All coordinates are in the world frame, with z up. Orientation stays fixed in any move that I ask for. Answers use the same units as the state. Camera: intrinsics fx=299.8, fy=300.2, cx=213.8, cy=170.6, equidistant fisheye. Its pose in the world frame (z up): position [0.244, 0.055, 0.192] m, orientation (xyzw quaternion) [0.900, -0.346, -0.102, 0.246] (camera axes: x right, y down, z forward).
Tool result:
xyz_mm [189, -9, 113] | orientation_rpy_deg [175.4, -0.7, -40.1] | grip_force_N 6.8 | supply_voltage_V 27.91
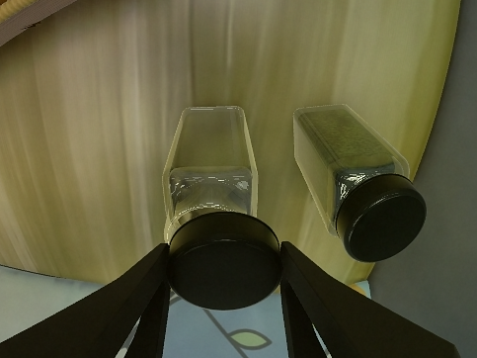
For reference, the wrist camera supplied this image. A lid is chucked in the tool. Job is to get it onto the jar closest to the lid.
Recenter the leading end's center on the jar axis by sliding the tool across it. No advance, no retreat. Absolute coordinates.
[186, -4, 113]
